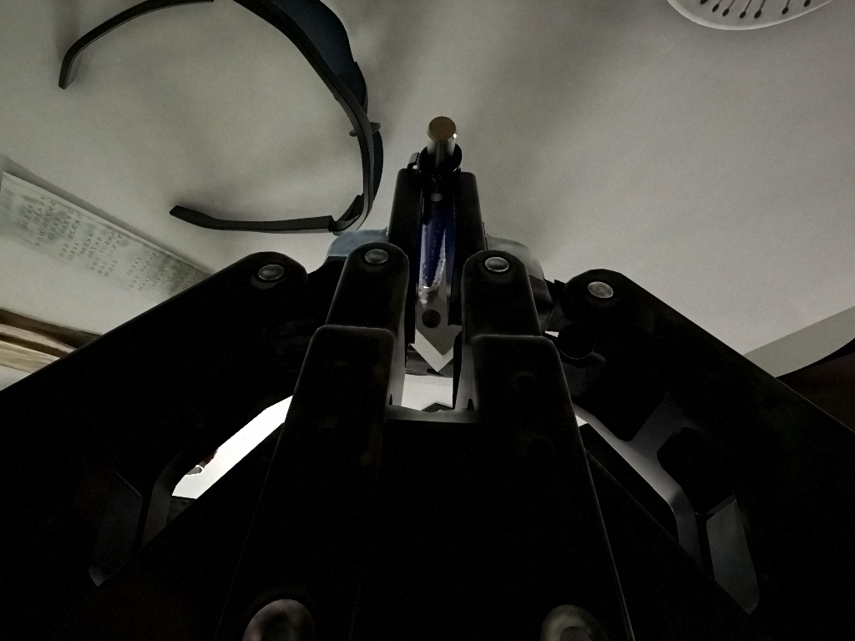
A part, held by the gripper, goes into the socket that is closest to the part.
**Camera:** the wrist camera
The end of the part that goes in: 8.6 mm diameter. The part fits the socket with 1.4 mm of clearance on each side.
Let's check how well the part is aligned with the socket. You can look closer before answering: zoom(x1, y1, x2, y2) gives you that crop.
zoom(380, 250, 480, 350)
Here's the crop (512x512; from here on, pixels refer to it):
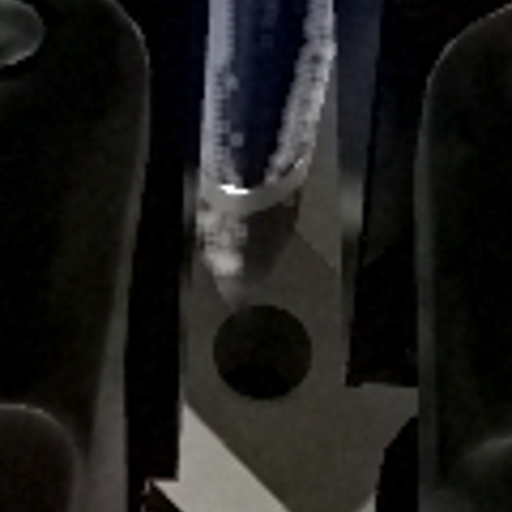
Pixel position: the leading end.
(236, 301)
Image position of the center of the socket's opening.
(262, 351)
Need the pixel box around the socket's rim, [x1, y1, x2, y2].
[212, 304, 312, 399]
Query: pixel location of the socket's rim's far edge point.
(269, 305)
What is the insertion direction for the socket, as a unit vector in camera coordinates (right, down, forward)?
[-0.05, 0.32, 0.95]
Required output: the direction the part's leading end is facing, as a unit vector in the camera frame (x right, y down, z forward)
[-0.03, 0.24, 0.97]
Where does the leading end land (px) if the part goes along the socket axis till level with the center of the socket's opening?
(230, 348)
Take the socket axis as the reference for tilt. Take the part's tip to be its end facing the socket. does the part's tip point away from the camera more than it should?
yes
